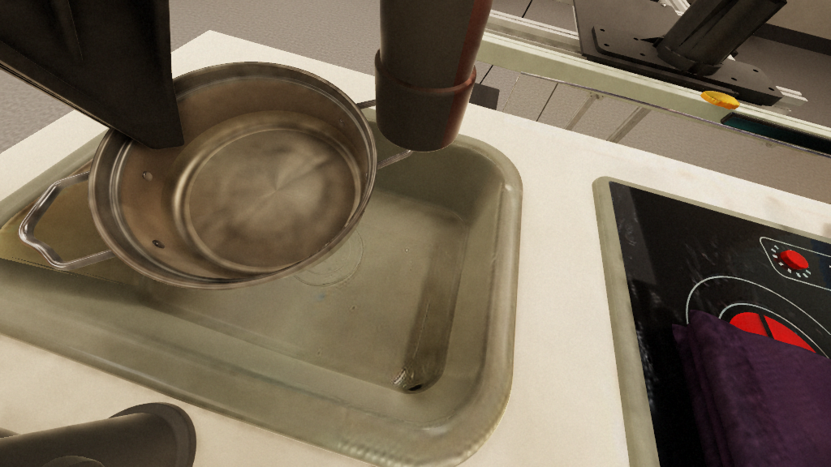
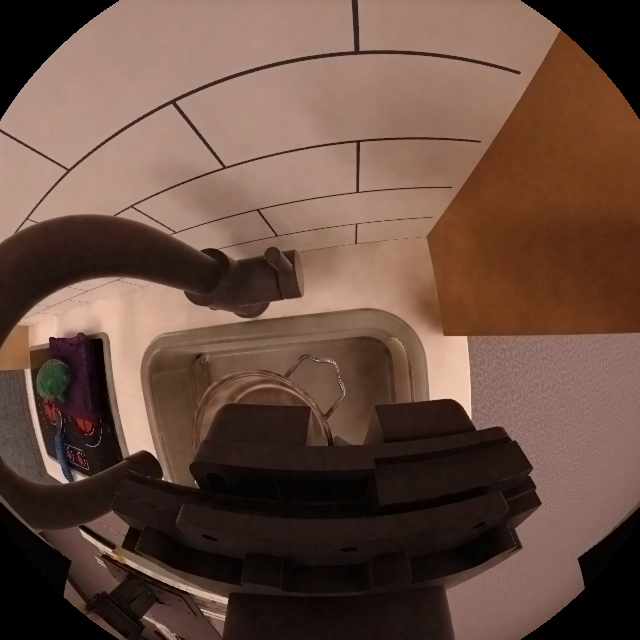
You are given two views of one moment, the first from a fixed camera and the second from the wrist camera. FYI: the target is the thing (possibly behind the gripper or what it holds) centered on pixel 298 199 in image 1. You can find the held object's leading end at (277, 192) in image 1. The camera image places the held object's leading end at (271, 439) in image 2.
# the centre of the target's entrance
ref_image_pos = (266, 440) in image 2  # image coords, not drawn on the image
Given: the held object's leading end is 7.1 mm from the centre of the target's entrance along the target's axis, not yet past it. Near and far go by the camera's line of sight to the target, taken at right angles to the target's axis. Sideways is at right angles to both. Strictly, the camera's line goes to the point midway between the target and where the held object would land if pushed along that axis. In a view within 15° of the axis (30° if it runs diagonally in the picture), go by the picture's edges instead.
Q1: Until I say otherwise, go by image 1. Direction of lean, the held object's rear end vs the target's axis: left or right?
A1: left

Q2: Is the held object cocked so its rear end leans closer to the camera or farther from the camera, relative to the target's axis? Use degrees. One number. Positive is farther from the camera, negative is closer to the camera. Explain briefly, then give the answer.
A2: If it were straight, the held object would be seen about 43° from end-on
It's seen about 34° from end-on
Its rear end leans 43 - 34 = 9° closer to the camera, so its leading end points farther from the camera
=> -9
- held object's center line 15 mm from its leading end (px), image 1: (264, 176)
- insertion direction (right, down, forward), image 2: [0.12, 0.06, 0.99]
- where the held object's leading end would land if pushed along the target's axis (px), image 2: (274, 435)
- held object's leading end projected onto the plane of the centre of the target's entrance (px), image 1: (282, 200)
